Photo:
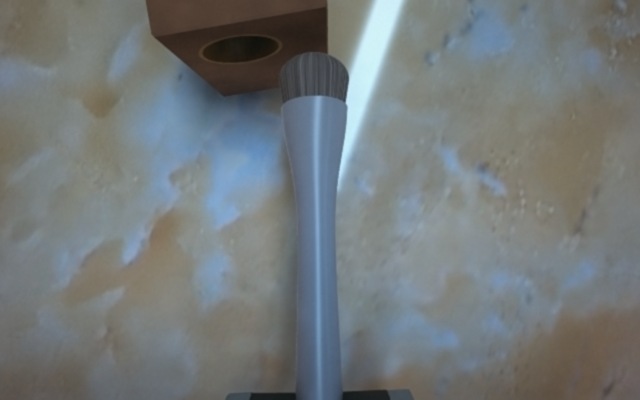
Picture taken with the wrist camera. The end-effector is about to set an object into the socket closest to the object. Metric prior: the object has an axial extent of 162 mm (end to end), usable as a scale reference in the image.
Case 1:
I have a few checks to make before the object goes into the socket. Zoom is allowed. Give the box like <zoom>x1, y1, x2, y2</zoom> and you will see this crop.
<zoom>170, 0, 520, 350</zoom>
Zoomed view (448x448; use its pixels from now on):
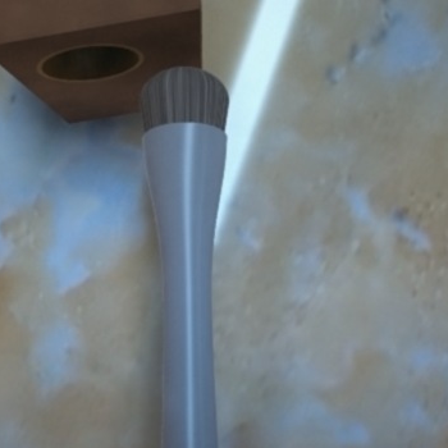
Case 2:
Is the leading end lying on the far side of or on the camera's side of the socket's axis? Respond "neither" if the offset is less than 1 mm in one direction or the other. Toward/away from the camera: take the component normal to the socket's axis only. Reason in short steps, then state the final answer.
Leading end at [183, 73], socket at [91, 64]
Gap along the axis ≈ 5.5 mm
Pushed straight in, it lands at [179, 44]
Its miss has a component of 7.7 px towards the camera
Scale that way ≈ 2.08 px/mm
Offset = 7.7 / 2.08 = 3.7 mm
Final answer: camera's side
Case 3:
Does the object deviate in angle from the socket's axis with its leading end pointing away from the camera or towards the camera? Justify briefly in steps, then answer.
If it were straight, the object would be seen about 71° from end-on
It's seen about 60° from end-on
Its tail end leans 71 - 60 = 11° towards the camera, so its leading end points away from the camera
Final answer: away
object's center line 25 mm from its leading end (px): [185, 200]
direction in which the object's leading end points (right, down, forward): [-0.02, -0.99, 0.16]
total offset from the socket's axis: 17.8 mm
